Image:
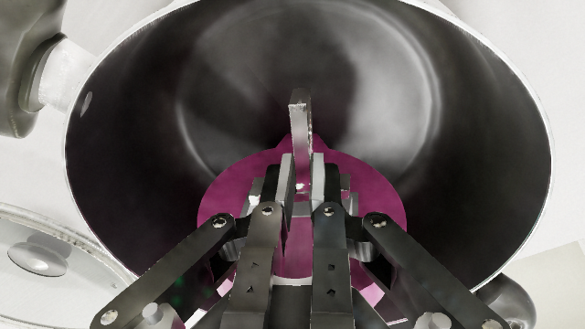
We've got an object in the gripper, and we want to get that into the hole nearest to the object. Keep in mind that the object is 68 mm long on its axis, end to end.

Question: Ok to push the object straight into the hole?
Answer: Not yet. Tilt the object's back end 5° right and 6° to the far side, pivoting on its leading end. Then guide it straight in.
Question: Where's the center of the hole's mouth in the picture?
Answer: (301, 204)
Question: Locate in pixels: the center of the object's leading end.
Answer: (301, 194)
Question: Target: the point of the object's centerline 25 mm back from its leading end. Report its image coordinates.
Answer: (297, 164)
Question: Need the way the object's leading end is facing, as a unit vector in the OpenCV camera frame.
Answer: [0.09, 0.70, 0.71]
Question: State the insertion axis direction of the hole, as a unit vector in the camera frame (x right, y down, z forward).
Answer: [0.00, 0.77, 0.63]
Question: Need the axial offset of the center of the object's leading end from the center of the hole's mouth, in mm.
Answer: 9 mm
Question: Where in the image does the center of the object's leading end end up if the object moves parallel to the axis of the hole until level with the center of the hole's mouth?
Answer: (301, 204)
